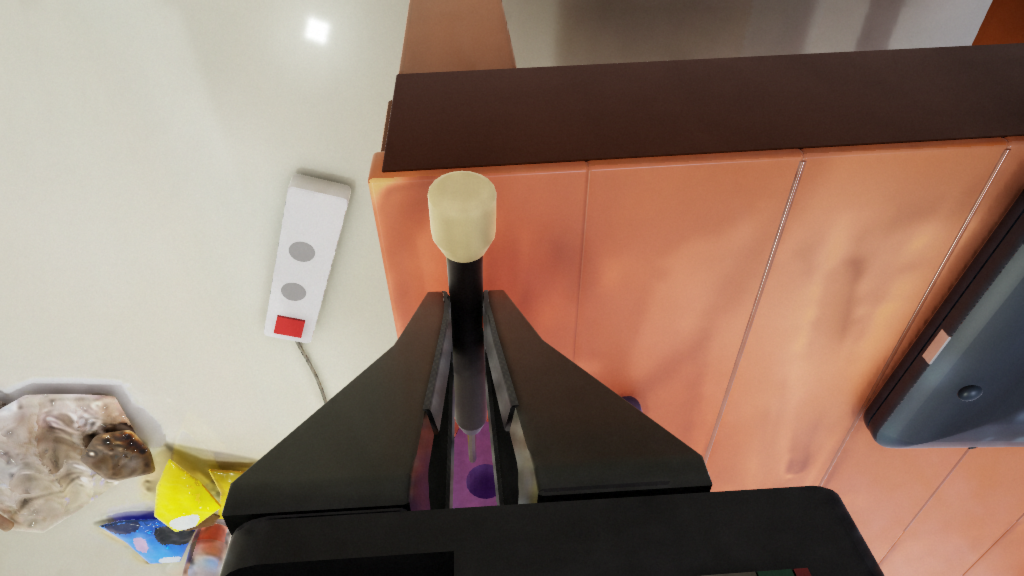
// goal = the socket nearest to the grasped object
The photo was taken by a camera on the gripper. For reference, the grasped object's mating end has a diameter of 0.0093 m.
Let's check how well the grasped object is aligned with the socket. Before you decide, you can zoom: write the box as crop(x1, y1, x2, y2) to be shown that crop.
crop(390, 360, 570, 540)
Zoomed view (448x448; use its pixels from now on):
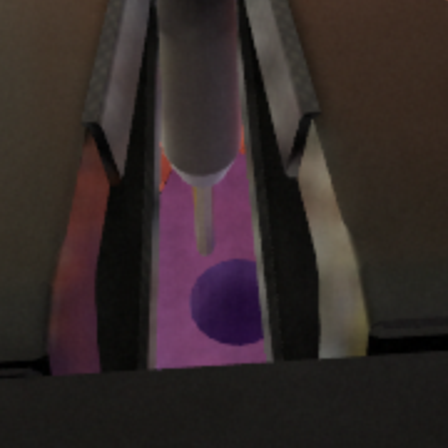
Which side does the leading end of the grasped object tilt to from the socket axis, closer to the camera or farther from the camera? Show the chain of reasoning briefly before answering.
If it were straight, the grasped object would be seen about 34° from end-on
It's seen about 26° from end-on
Its rear end leans 34 - 26 = 8° closer to the camera, so its leading end points farther from the camera
Final answer: Farther
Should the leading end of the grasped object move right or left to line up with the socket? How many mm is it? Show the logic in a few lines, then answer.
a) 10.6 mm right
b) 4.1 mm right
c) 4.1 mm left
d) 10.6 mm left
Leading end at [206, 255], socket at [238, 301]
Gap along the axis ≈ 14.1 mm
Pushed straight in, it lands at [208, 316]
Its miss has a component of 30.4 px left
Scale that way ≈ 7.46 px/mm
Offset = 30.4 / 7.46 = 4.1 mm
Final answer: b
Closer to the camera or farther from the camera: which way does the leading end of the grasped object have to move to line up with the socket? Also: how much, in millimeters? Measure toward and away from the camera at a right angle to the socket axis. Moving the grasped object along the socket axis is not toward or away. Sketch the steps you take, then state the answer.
Leading end at [206, 255], socket at [238, 301]
Gap along the axis ≈ 14.1 mm
Pushed straight in, it lands at [208, 316]
Its miss has a component of 14.6 px closer to the camera
Scale that way ≈ 6.61 px/mm
Offset = 14.6 / 6.61 = 2.2 mm
Final answer: 2.2 mm farther
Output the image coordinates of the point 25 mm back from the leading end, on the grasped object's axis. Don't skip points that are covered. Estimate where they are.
[202, 157]
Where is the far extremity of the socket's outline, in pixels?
[237, 258]
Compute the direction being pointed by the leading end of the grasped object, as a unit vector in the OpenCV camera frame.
[-0.03, 0.66, 0.75]
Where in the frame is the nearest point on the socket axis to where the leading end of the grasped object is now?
[237, 240]
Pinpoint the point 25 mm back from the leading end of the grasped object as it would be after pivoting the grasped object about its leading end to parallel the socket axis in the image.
[202, 132]
